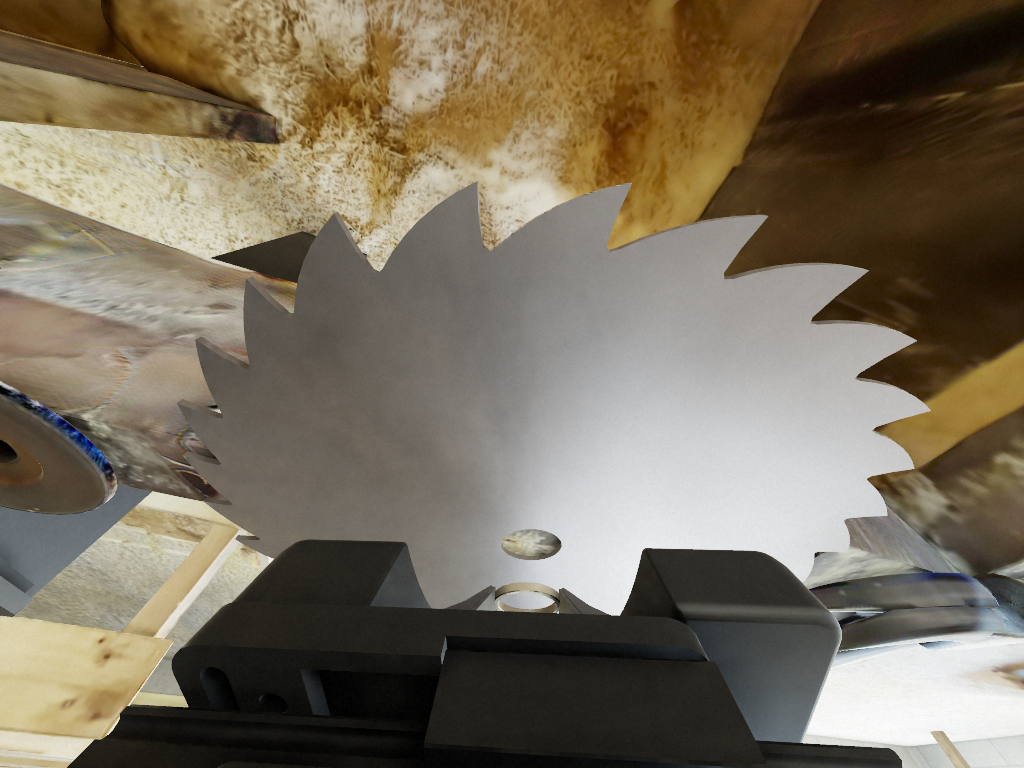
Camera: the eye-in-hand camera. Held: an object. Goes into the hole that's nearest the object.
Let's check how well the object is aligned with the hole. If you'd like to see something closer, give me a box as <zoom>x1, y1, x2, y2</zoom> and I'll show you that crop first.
<zoom>450, 490, 600, 640</zoom>
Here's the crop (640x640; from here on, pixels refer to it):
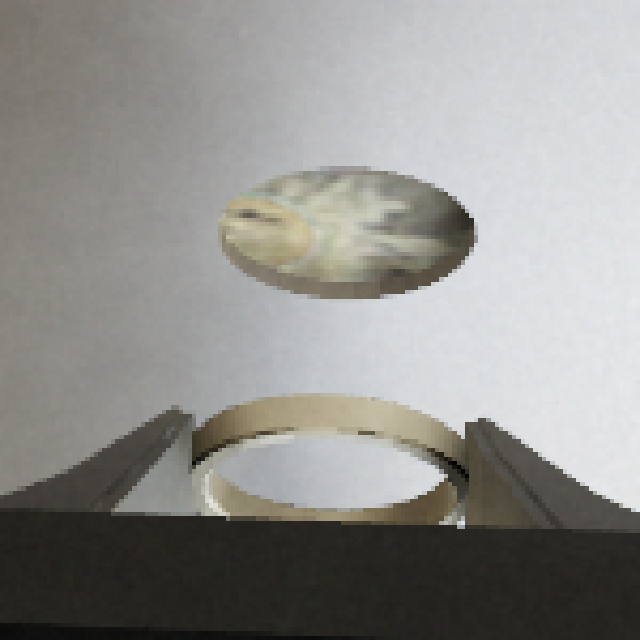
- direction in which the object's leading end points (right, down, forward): [0.04, -0.56, 0.83]
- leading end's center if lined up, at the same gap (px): [351, 444]
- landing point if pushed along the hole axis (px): [326, 252]
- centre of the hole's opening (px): [346, 237]
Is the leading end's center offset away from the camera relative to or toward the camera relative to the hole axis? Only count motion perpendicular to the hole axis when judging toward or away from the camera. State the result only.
away
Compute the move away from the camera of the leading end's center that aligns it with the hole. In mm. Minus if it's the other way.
-3.6
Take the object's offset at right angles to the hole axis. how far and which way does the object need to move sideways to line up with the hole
2.4 mm right
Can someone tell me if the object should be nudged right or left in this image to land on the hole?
It should be nudged right.
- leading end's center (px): [329, 458]
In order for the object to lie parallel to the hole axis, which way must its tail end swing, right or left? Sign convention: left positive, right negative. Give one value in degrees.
-1
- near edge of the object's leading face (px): [327, 392]
